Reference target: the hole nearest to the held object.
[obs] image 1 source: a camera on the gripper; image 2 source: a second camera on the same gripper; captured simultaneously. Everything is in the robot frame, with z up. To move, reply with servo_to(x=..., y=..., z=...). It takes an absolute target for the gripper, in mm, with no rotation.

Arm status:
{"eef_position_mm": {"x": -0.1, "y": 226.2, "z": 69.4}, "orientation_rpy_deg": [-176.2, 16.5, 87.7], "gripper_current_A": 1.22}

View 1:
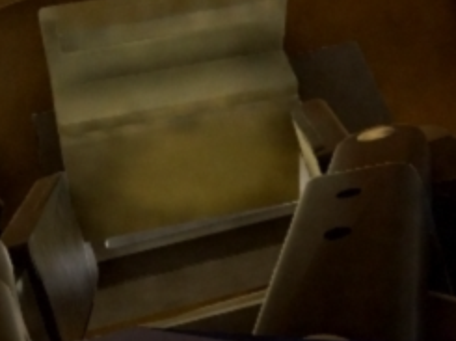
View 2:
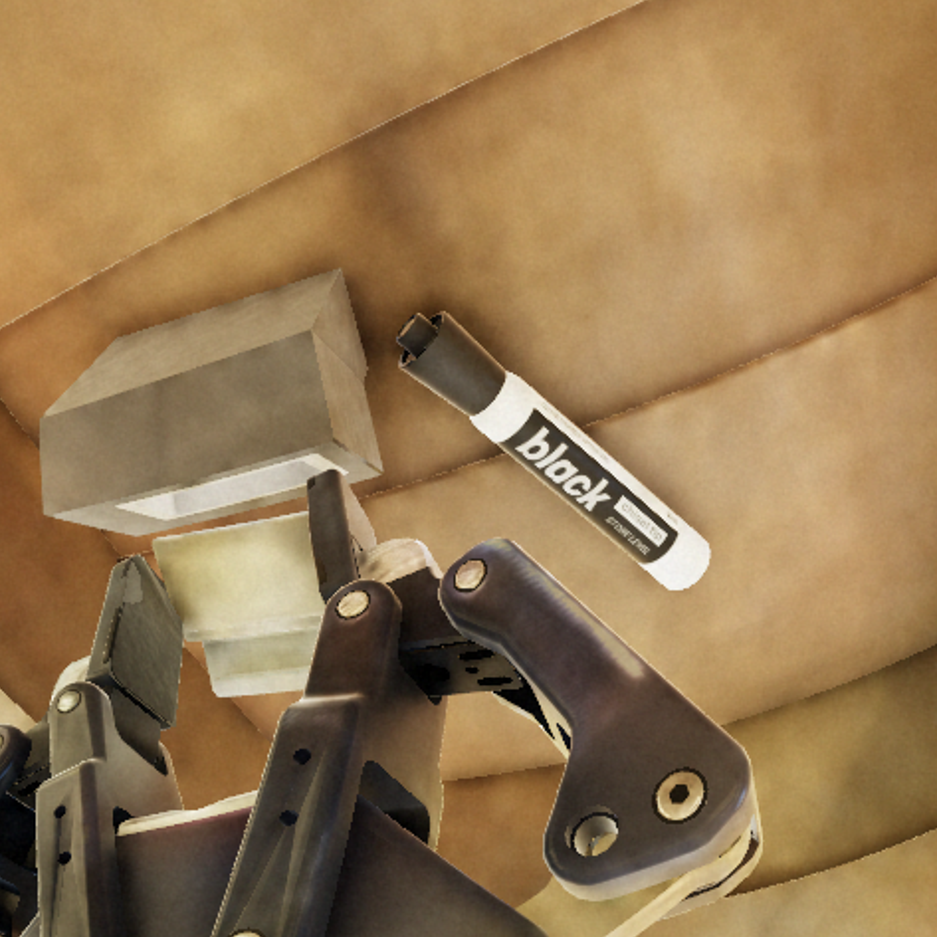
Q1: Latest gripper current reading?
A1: 1.22 A
